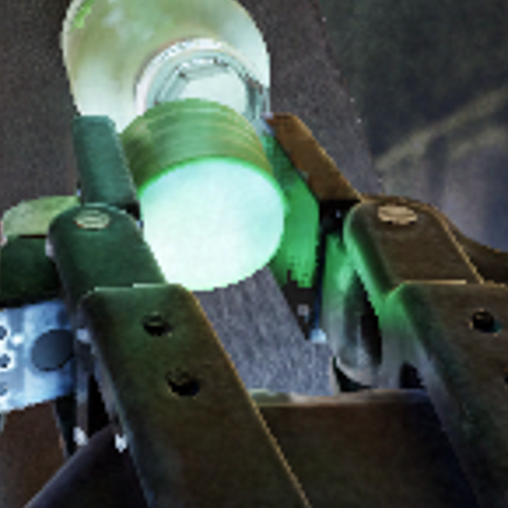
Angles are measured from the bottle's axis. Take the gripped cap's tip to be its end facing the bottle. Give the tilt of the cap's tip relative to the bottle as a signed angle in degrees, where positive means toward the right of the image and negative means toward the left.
-3°

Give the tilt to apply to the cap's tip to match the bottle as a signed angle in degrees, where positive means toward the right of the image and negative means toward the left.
+3°

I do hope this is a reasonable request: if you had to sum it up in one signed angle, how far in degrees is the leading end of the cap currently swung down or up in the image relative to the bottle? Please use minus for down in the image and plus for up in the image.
+20°

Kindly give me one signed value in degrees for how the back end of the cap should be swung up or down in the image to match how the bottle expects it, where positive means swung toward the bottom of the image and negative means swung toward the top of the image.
-20°

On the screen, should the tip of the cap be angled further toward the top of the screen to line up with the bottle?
No

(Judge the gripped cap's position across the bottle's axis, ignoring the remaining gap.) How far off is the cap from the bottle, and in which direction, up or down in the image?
5 mm down

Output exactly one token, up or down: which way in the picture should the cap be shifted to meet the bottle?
up

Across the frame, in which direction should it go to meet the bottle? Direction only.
right

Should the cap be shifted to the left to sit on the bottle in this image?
No

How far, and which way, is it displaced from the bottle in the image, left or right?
7 mm left
